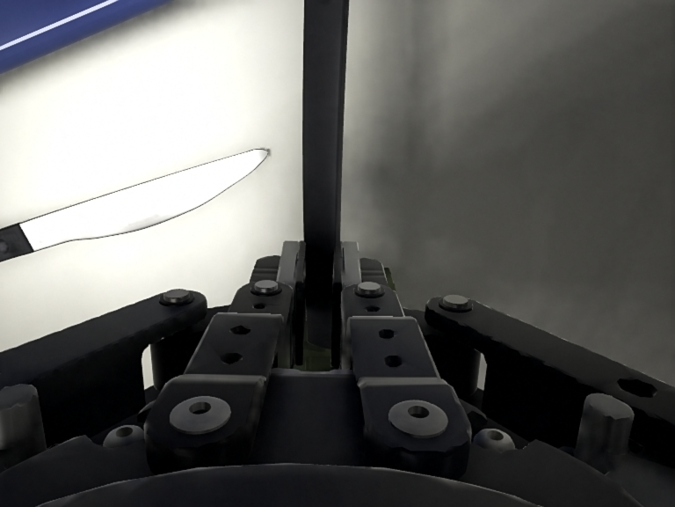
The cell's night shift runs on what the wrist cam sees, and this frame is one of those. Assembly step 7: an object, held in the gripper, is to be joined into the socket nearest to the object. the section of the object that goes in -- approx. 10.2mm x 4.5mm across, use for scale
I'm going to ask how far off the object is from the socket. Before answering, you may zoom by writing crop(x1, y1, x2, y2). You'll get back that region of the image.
crop(240, 250, 400, 410)
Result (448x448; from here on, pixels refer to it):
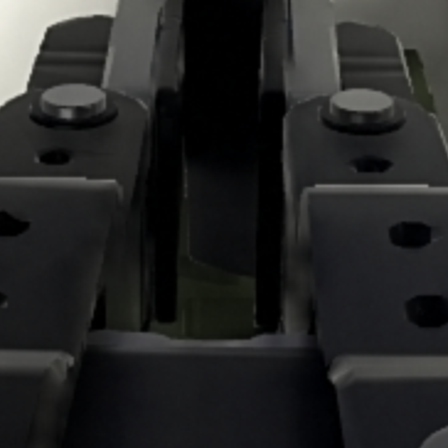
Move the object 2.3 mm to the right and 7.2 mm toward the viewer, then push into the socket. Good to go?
No. Twist the object 27° anticlockwise, as seen from its rear end. Then make that move, and push it straight in.
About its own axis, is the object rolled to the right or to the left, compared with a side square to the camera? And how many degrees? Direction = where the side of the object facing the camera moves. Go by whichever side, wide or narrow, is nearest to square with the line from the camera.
Left, 26°
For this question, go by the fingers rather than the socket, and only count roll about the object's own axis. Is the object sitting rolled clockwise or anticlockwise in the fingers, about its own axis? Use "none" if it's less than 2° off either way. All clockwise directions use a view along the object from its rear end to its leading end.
Clockwise
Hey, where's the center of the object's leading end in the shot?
(231, 271)
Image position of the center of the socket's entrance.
(250, 319)
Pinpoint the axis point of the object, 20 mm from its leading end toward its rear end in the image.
(234, 108)
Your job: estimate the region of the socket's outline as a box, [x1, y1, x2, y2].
[182, 296, 319, 342]
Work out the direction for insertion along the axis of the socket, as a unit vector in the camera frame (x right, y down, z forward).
[-0.03, 0.94, 0.35]
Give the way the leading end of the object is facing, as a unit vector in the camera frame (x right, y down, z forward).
[-0.03, 0.93, 0.36]
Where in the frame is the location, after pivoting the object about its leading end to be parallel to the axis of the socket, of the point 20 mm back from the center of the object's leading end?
(234, 107)
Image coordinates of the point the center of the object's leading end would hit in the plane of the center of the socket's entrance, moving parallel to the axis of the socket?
(231, 283)
